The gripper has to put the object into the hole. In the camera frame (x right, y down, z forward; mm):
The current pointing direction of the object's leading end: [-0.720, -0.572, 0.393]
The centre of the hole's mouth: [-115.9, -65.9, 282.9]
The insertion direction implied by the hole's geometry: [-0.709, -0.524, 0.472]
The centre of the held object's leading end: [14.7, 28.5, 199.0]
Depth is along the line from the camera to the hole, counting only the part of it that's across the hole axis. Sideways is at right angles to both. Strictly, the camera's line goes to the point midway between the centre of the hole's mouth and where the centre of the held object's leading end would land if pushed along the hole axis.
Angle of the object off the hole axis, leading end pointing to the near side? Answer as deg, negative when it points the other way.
5

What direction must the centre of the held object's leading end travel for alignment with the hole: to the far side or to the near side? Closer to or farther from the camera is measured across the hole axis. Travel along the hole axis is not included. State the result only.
near side

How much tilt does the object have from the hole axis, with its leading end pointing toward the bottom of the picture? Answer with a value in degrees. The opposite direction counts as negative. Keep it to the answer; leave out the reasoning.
-1

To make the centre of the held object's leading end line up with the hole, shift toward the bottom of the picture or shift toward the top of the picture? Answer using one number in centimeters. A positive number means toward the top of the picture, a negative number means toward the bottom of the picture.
-0.19
